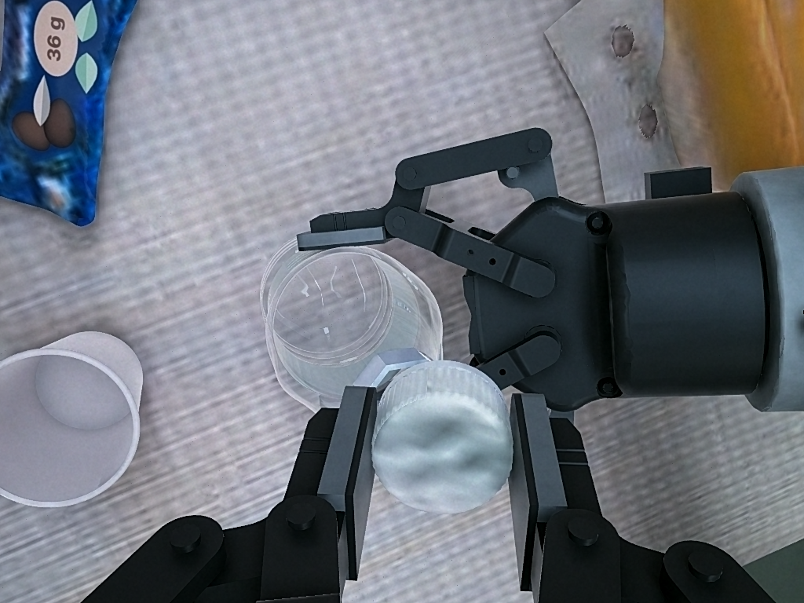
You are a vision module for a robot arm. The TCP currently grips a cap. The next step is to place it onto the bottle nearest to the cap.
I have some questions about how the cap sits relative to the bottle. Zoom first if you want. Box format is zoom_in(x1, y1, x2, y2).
zoom_in(310, 260, 590, 540)
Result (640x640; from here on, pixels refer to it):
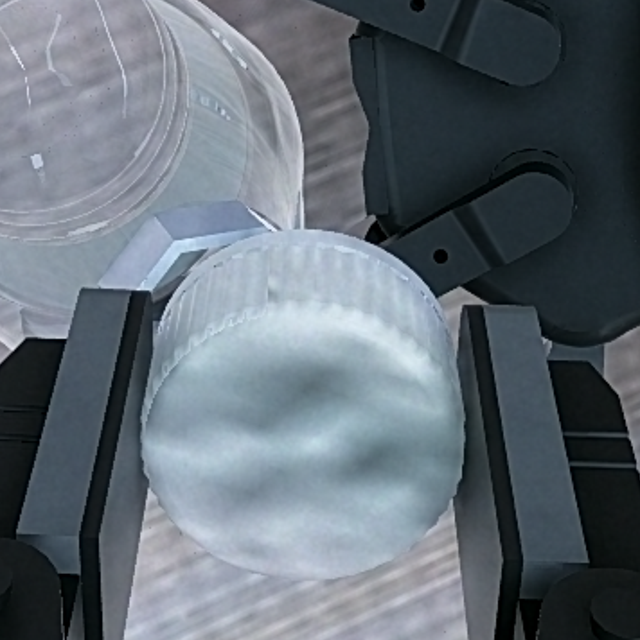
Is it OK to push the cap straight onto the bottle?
Not yet. Swing the cap's rear end 16 degrees right and 13 degrees up in the image, pivoting on its leading end. Shift the cap 5.8 mm left. Then guide it straight on.
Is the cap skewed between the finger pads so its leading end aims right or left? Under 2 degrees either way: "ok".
ok
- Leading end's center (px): (303, 361)
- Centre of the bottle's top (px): (232, 341)
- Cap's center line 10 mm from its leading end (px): (302, 414)
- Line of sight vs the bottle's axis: 22 degrees
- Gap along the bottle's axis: 7.8 mm
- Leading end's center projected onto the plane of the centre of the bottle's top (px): (284, 339)
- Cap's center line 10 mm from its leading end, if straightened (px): (331, 393)
